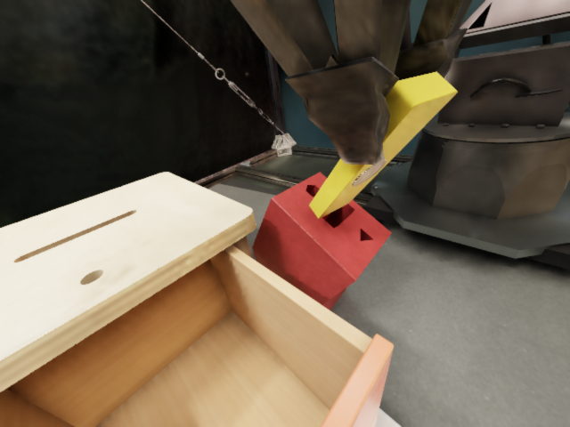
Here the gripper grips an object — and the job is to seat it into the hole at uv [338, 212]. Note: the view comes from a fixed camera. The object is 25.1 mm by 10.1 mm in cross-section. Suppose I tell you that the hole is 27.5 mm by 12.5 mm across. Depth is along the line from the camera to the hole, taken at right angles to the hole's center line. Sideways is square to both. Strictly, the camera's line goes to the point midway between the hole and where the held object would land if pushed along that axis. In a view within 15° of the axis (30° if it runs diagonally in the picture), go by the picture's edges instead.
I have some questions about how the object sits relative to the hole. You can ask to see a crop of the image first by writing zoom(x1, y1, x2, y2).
zoom(220, 20, 530, 330)
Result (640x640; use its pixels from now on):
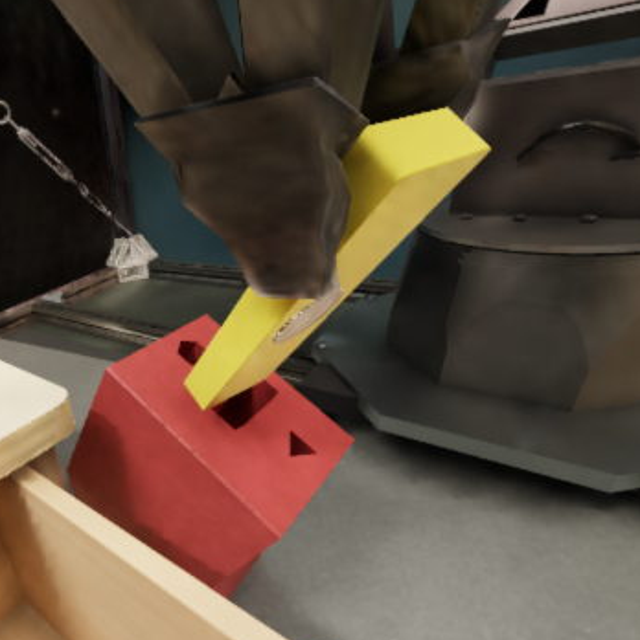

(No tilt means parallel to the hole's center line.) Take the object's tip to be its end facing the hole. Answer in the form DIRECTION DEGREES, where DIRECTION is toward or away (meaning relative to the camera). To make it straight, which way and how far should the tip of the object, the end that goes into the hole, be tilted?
toward 13

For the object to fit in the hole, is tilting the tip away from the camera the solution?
No

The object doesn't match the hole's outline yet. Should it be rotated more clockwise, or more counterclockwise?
It should be rotated more counterclockwise.

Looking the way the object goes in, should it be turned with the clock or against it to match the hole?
Against it

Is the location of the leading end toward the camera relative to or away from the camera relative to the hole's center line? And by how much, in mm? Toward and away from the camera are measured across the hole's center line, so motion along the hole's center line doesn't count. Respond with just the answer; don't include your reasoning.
10.3 mm toward

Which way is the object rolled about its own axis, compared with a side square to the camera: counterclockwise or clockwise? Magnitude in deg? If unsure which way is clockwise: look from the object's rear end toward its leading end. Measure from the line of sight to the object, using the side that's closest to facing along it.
19° clockwise

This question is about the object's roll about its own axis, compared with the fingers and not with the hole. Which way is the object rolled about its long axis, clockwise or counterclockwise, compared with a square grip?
clockwise
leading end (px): [225, 382]
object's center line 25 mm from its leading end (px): [266, 332]
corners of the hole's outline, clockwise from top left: [205, 402], [251, 368], [280, 393], [236, 431]
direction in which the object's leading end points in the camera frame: [-0.22, 0.44, 0.87]
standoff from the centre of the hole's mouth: 9.1 mm
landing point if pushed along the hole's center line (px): [211, 401]
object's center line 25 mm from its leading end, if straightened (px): [270, 318]
